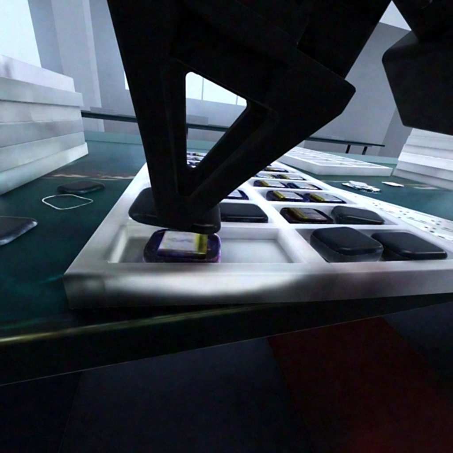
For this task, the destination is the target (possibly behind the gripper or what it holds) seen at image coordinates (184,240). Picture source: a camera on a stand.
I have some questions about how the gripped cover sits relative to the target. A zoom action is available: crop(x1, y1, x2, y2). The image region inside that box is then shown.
crop(100, 160, 260, 320)
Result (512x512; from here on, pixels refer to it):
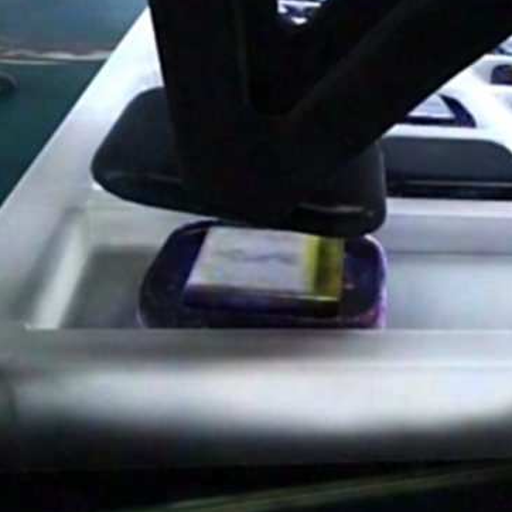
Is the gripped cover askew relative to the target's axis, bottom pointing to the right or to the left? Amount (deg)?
left, 7 degrees
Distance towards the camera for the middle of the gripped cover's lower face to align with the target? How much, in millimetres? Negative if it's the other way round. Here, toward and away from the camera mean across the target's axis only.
-13
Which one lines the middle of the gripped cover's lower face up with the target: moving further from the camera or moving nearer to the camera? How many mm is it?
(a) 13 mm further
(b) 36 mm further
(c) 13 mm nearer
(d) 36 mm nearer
a
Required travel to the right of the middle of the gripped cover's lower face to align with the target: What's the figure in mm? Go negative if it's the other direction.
+4
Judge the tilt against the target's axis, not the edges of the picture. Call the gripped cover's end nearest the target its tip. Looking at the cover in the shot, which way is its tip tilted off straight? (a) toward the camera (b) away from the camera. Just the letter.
b
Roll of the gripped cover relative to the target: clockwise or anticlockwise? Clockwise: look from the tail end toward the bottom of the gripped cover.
anticlockwise
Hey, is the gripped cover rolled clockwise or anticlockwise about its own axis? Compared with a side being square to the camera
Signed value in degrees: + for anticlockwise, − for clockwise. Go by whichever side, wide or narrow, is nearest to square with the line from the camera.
-2
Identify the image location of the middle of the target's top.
(270, 258)
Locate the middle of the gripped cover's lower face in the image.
(251, 160)
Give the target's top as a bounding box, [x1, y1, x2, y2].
[180, 223, 344, 299]
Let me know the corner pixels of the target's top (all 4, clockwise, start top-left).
(209, 223), (344, 232), (341, 299), (180, 289)
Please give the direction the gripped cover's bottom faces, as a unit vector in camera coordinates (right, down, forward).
[-0.25, 0.83, 0.50]
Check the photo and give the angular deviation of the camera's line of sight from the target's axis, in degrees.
60 degrees
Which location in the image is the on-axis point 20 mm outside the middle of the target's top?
(273, 166)
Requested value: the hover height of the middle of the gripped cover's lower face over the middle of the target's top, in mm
26 mm
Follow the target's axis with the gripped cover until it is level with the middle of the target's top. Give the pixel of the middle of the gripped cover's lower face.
(249, 291)
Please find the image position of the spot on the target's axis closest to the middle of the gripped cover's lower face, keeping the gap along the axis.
(273, 136)
